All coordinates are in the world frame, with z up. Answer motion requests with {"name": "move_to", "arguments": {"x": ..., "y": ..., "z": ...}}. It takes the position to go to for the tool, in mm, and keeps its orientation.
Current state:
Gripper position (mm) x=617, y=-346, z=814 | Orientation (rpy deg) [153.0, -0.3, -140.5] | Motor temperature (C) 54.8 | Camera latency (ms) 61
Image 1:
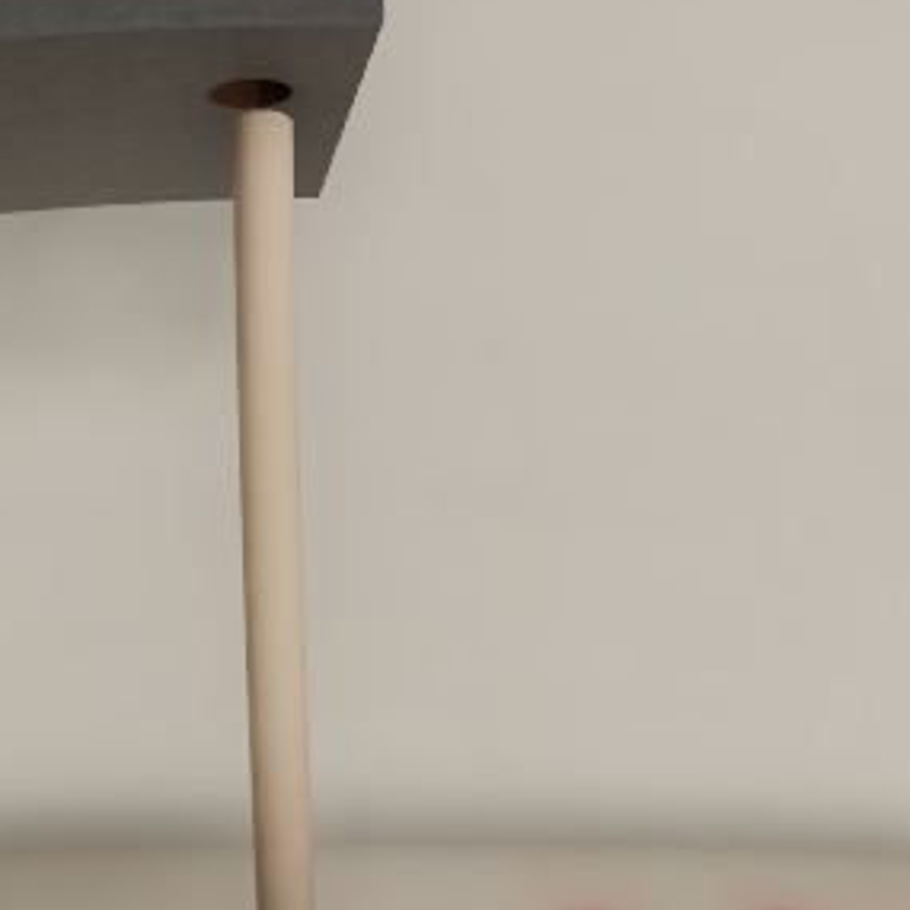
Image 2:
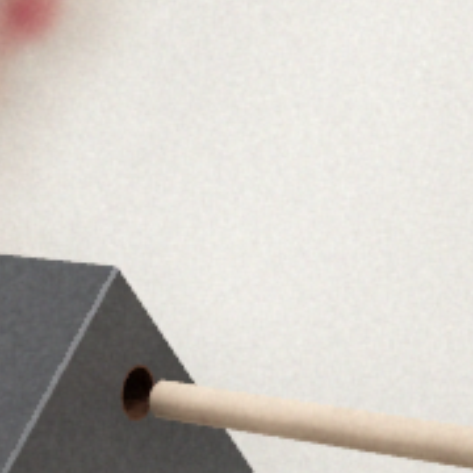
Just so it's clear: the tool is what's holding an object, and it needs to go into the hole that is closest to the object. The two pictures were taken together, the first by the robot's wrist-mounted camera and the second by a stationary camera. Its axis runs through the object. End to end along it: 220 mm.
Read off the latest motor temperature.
54.8 C

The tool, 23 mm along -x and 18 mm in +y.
{"name": "move_to", "arguments": {"x": 594, "y": -328, "z": 814}}
